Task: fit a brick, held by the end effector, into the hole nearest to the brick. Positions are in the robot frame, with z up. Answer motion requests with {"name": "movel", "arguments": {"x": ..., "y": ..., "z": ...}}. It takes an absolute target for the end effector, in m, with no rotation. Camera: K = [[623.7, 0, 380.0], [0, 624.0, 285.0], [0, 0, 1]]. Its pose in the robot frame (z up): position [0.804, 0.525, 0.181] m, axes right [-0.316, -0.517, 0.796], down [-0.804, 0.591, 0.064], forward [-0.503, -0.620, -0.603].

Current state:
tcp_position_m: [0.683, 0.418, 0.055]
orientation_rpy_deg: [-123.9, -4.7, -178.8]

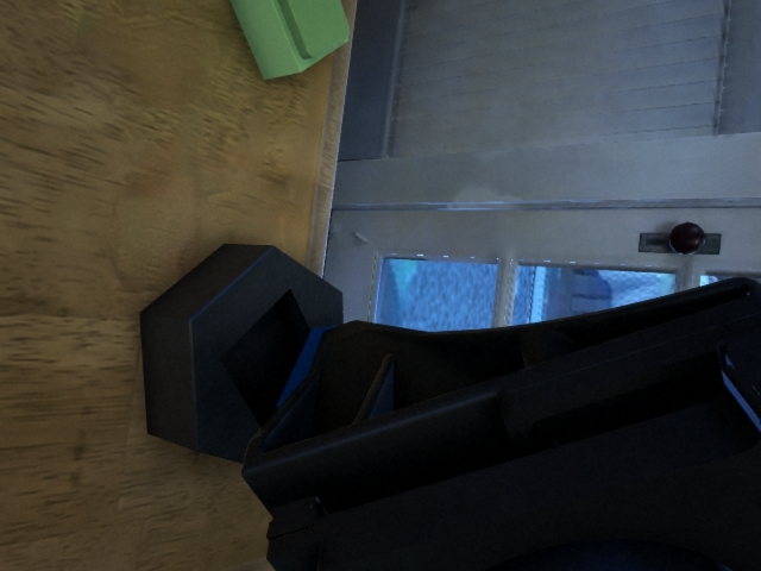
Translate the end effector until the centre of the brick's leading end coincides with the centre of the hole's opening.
{"name": "movel", "arguments": {"x": 0.689, "y": 0.411, "z": 0.034}}
